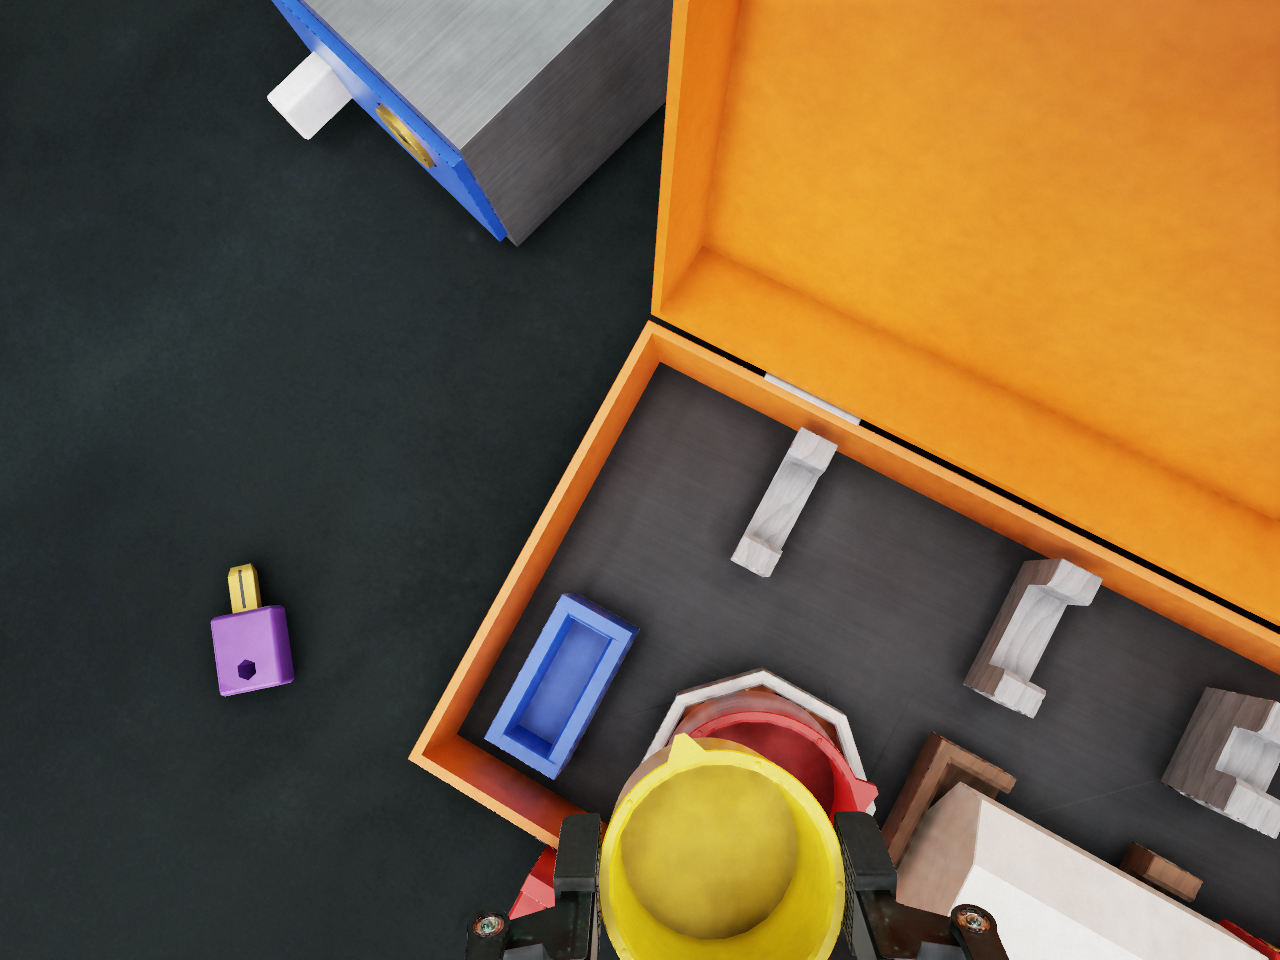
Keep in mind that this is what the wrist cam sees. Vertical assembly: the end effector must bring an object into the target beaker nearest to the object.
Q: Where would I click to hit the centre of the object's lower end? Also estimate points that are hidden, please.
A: (707, 840)

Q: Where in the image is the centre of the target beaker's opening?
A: (757, 821)

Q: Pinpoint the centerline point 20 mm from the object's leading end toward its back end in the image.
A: (713, 856)

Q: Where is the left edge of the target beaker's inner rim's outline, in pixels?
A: (659, 824)

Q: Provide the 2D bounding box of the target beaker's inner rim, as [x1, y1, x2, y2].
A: [660, 721, 856, 924]

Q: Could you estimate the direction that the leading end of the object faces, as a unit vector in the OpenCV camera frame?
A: [0.02, 0.25, 0.97]

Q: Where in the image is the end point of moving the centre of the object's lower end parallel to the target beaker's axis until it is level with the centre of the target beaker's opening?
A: (708, 822)

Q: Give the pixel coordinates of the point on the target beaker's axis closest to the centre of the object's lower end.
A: (759, 839)

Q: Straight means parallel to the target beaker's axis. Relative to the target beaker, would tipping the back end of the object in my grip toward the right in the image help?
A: No

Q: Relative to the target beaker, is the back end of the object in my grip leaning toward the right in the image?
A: Yes

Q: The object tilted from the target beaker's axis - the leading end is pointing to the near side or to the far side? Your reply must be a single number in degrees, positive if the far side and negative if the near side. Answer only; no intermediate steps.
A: 7.0

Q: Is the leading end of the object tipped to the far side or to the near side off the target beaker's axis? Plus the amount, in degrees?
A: 7.0 degrees to the far side

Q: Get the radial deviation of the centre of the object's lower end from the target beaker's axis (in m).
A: 0.0126
